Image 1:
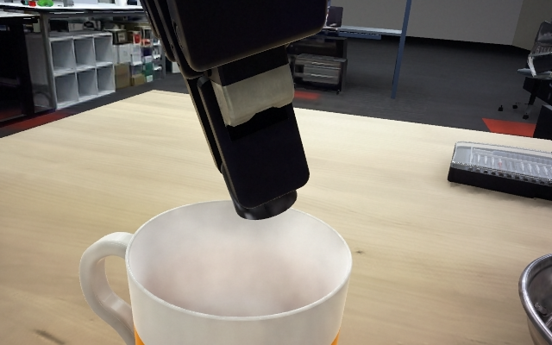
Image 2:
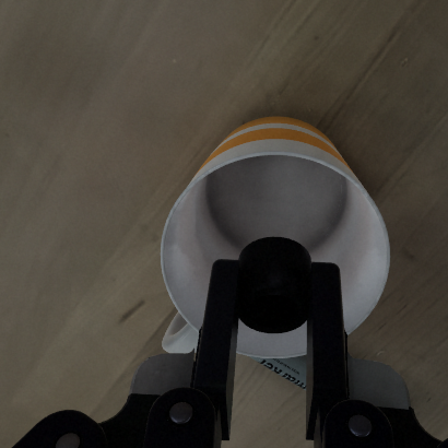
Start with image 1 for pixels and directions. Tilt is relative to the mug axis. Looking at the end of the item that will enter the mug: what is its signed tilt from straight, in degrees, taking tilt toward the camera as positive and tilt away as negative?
-6°
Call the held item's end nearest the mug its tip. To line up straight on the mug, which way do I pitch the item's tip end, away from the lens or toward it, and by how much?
Toward the lens, 6°
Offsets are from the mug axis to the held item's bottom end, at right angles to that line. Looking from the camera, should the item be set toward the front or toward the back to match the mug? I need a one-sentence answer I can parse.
It should be set toward the front.
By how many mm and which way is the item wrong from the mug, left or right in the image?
7.1 mm right
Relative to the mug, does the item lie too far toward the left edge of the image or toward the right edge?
It lies too far toward the right edge.
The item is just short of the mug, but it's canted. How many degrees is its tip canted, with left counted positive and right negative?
-19°
